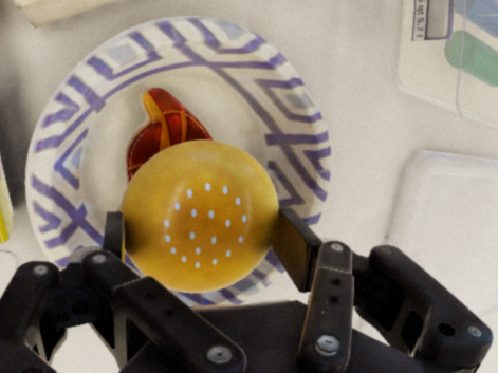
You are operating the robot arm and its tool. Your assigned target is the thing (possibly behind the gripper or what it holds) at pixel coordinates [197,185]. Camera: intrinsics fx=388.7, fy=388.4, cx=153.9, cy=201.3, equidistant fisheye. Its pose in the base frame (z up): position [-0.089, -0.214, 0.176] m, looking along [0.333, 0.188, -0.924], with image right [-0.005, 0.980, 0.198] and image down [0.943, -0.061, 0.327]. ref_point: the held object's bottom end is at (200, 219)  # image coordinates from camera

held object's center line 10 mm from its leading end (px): (204, 228)
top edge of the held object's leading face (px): (203, 139)
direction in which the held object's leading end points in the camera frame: [-0.07, -0.33, 0.94]
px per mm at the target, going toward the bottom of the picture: 2.1
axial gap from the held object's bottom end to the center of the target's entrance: 9 mm
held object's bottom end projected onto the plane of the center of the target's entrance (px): (194, 212)
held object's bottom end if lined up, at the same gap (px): (203, 191)
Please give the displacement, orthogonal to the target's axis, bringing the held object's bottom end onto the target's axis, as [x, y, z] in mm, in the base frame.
[-13.3, 0.7, 0.0]
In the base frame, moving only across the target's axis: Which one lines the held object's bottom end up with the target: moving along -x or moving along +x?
-x
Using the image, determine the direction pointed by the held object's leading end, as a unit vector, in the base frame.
[0.00, 0.13, -0.99]
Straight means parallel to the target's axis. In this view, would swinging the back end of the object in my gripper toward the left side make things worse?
Yes
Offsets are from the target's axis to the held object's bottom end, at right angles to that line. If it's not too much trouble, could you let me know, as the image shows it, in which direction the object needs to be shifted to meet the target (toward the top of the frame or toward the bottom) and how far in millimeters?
Toward the top of the frame, 13 mm
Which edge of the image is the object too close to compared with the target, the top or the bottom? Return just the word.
bottom
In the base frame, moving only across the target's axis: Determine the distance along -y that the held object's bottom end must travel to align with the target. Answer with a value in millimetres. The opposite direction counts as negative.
-1
